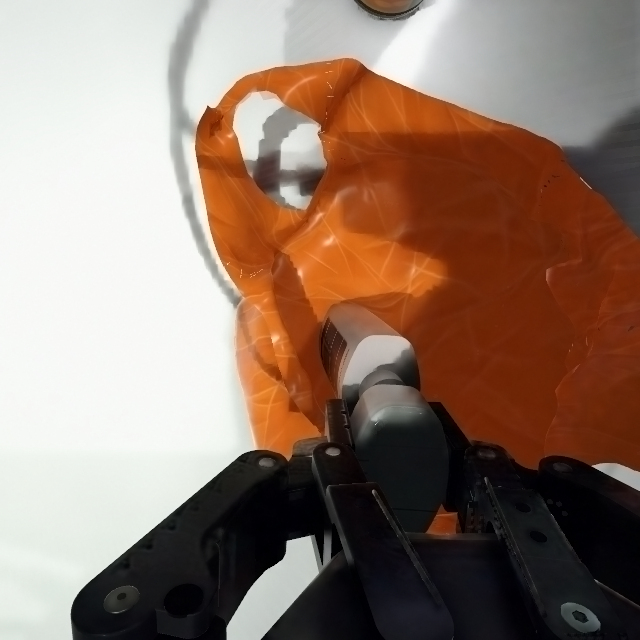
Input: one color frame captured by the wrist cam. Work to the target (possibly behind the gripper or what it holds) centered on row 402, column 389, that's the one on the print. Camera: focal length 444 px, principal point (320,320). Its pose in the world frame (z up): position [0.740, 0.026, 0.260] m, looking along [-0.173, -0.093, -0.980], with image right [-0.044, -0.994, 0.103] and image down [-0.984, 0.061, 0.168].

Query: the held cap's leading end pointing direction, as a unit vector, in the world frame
[0.02, -0.08, -1.00]
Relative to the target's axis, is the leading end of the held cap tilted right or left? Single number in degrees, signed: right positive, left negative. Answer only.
4.3
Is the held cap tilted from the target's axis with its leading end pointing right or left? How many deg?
Right, 4.3 degrees
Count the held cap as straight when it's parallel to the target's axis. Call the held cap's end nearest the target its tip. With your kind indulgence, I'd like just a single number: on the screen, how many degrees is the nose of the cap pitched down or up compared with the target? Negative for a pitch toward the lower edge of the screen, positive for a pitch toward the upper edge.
+1.6°
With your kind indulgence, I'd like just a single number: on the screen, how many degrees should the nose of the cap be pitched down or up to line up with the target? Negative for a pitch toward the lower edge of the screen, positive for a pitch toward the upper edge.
-1.6°
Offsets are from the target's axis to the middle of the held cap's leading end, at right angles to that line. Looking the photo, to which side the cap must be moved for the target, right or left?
Right
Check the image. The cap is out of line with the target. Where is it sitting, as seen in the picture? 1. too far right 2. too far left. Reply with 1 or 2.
2
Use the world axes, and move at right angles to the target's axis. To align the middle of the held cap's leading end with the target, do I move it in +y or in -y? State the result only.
-y
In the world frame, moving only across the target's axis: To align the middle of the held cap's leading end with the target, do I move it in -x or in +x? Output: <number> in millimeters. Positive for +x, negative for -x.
12.4
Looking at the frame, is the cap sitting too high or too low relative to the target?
Too low
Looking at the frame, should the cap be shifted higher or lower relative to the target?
Higher
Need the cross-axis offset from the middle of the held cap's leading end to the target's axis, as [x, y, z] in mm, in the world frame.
[12.4, -3.1, 0.0]
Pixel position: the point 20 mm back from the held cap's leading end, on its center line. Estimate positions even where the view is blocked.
(399,477)
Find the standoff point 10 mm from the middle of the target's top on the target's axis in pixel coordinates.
(396,412)
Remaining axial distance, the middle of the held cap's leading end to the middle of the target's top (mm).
9.3 mm
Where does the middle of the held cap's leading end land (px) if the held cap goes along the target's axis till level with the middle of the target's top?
(381,434)
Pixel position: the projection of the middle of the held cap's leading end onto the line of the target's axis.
(395,411)
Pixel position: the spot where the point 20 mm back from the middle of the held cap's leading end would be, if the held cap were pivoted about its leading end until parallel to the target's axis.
(404,475)
